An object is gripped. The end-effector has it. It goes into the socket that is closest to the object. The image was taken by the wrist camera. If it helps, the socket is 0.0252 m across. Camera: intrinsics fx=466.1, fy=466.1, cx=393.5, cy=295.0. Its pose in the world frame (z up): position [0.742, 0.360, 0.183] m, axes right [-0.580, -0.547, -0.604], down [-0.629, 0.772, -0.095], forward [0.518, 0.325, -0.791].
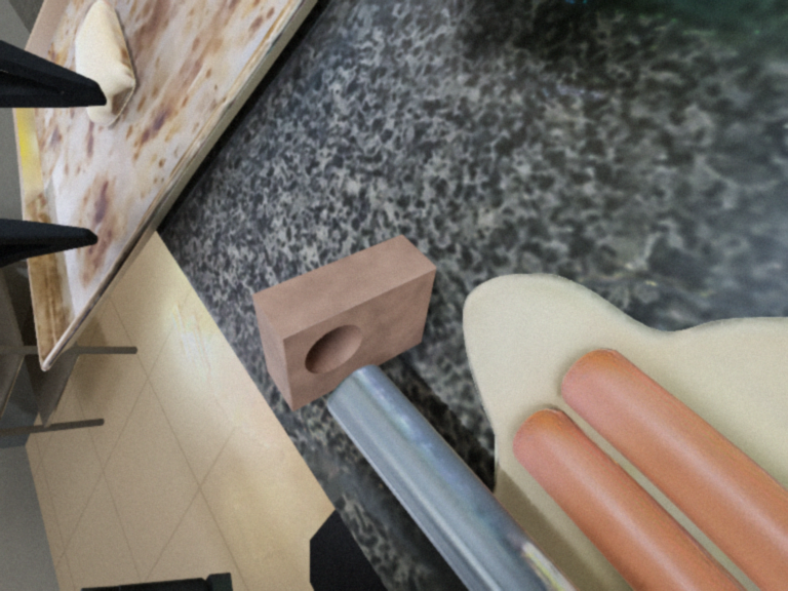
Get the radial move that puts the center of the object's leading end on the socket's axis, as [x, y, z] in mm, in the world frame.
[0.0, -2.2, -1.6]

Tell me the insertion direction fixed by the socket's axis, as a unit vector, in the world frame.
[1.00, 0.00, 0.00]

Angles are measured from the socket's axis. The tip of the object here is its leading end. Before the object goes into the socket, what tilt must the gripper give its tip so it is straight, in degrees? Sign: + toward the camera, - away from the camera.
-4.0°

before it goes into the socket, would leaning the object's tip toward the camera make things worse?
yes

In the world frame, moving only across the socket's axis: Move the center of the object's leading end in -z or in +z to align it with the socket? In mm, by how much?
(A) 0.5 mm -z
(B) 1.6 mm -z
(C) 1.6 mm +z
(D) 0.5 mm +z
B

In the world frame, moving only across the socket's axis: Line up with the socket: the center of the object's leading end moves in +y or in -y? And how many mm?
2.2 mm -y

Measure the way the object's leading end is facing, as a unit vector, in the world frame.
[1.00, 0.01, 0.09]

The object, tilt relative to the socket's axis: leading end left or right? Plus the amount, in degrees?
3.5 deg left
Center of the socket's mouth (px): (334, 349)
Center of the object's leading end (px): (353, 387)
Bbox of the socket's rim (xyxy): [304, 324, 362, 373]
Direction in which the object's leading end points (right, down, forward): [-0.64, -0.63, 0.45]

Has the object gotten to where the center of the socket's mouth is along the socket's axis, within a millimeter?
No
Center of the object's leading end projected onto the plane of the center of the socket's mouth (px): (328, 354)
